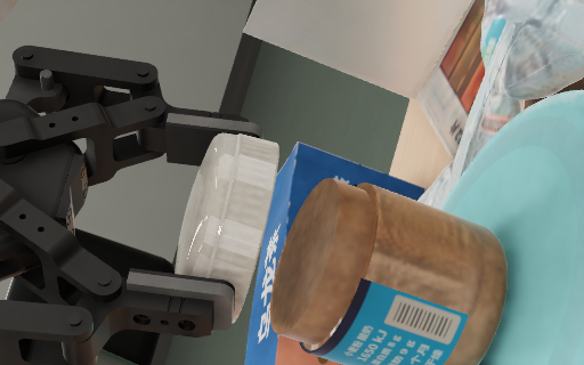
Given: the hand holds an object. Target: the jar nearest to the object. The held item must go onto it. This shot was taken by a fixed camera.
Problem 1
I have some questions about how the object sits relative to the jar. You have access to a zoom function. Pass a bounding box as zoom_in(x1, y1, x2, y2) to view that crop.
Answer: zoom_in(90, 25, 430, 365)
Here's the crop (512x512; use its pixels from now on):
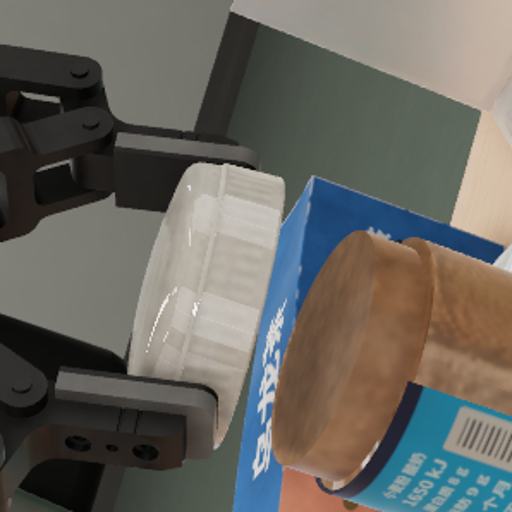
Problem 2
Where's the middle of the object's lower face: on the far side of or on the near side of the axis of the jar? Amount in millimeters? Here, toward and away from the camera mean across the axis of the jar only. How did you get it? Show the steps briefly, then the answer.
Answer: Leading end at (249, 313), jar at (321, 347)
Gap along the axis ≈ 18.5 mm
Pushed straight on, it lands at (316, 336)
Its miss has a component of 8.4 px to the far side
Scale that way ≈ 1.12 px/mm
Offset = 8.4 / 1.12 = 7.5 mm
Answer: far side, 7.5 mm
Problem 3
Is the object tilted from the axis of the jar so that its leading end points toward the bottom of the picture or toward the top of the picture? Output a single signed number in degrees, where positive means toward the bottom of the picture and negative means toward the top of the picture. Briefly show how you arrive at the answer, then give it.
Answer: Leading end at (249, 313)
20 mm back along its center line: (171, 294)
If it were straight, that would be at (175, 287)
The difference has a component of 7.5 px toward the bottom of the picture
At about 4.02 px/mm, that's 7.5 / 4.02 = 1.9 mm
Its rear end leans asin(1.9 / 20) = 5° that way, so its leading end points toward the top of the picture
Answer: -5
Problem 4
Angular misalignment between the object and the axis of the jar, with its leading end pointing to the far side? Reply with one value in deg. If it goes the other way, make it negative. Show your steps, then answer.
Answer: Leading end at (249, 313)
20 mm back along its center line: (171, 294)
If it were straight, that would be at (175, 287)
The difference has a component of 2.6 px to the far side
At about 0.83 px/mm, that's 2.6 / 0.83 = 3.1 mm
Its rear end leans asin(3.1 / 20) = 9° that way, so its leading end points to the near side
Answer: -9
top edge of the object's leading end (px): (282, 178)
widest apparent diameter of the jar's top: 249 px
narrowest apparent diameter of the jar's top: 71 px
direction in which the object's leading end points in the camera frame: [0.96, 0.24, 0.11]
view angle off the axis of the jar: 74 deg
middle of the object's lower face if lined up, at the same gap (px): (253, 323)
